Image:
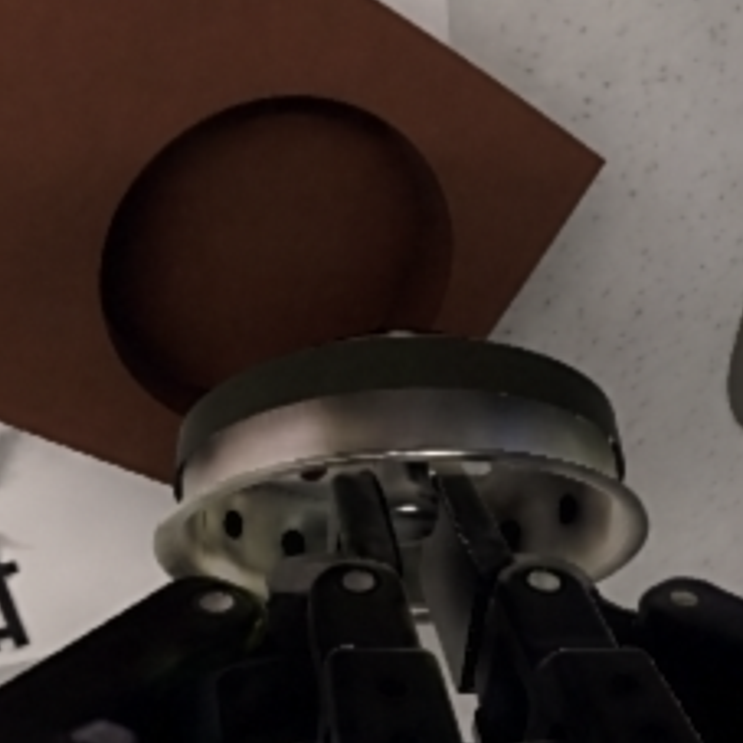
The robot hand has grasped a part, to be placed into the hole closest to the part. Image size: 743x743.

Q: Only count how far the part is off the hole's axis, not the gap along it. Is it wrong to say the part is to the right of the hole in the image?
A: No

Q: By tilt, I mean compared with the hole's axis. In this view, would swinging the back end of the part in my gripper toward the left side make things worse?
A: Yes

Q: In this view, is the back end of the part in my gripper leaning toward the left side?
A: Yes

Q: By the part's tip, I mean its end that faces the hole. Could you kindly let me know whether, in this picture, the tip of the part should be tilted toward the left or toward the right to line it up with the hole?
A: The tip should be tilted toward the left.

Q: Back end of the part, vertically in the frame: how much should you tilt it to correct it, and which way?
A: 31°, up

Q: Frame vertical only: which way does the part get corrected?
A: Toward the top

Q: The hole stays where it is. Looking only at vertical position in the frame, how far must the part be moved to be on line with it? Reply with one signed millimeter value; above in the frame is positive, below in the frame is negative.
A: +4.2 mm
